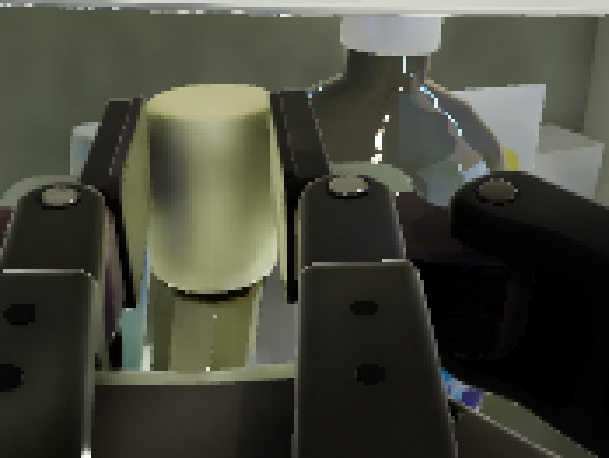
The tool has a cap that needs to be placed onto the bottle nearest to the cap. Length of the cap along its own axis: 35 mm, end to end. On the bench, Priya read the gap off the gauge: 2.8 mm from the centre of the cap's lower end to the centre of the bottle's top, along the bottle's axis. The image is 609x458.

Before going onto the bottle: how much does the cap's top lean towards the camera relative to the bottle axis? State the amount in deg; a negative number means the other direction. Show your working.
If it were straight, the cap would be seen about 63° from end-on
It's seen about 62° from end-on
Its top leans 63 - 62 = 1° towards the camera, so its bottom points away from the camera
Answer: +1
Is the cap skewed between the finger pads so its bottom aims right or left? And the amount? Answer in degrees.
1° left
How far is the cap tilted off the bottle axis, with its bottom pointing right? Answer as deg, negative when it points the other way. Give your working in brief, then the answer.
Bottom at (213, 264)
30 mm back along its center line: (207, 123)
If it were straight, that would be at (227, 123)
The difference has a component of 19.7 px left
At about 5.34 px/mm, that's 19.7 / 5.34 = 3.7 mm
Its top leans asin(3.7 / 30) = 7° that way, so its bottom points right
Answer: +7
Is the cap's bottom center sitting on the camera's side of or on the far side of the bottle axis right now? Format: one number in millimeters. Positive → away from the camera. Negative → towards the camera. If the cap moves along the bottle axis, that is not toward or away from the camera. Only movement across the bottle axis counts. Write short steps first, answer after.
Bottom at (213, 264), bottle at (210, 280)
Gap along the axis ≈ 2.8 mm
Pushed straight on, it lands at (212, 276)
Its miss has a component of 4.6 px away from the camera
Scale that way ≈ 2.27 px/mm
Offset = 4.6 / 2.27 = 2.0 mm
Answer: +2.0
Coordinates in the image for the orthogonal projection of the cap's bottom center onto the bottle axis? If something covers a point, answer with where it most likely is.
(211, 268)
